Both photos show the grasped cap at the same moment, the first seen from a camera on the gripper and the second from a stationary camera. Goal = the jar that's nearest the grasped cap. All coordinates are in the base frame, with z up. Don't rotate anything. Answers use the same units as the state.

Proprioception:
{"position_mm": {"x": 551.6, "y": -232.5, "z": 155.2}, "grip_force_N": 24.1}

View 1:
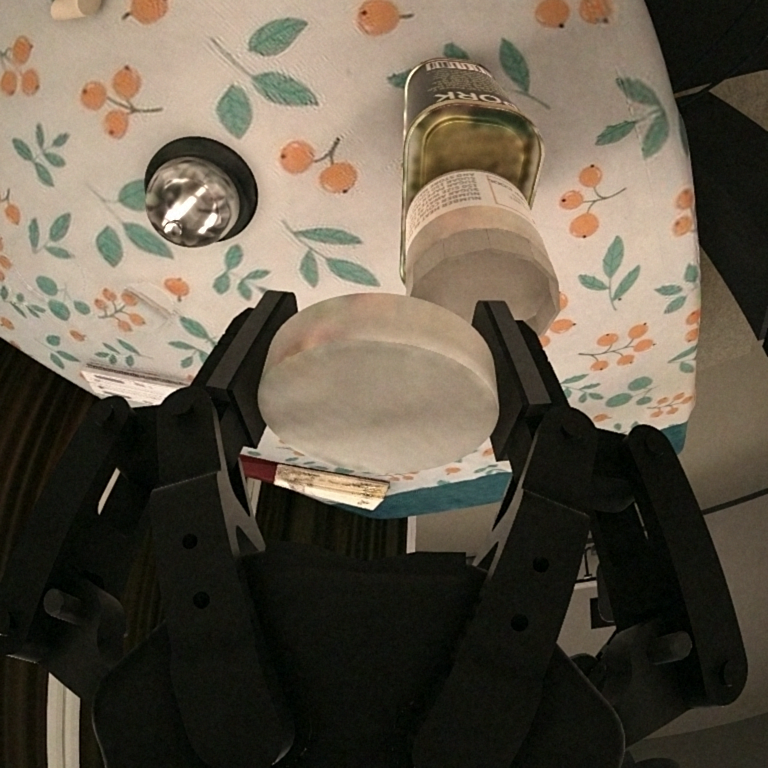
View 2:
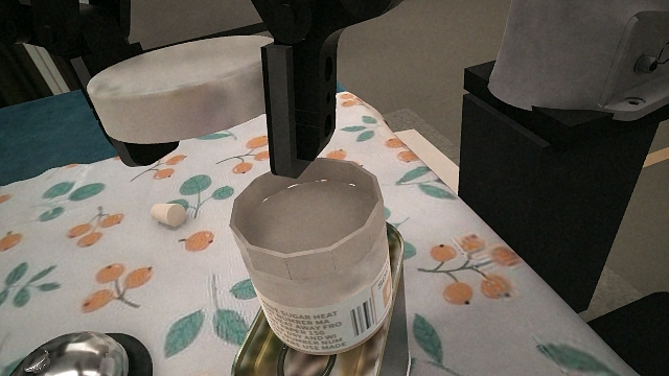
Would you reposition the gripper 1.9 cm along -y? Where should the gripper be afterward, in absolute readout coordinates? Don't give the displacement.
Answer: {"x": 551.6, "y": -251.5, "z": 155.2}
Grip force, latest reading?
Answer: 24.1 N
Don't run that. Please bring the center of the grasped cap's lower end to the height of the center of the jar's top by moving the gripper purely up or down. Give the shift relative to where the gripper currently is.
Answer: {"x": 0.0, "y": 0.0, "z": -30.6}
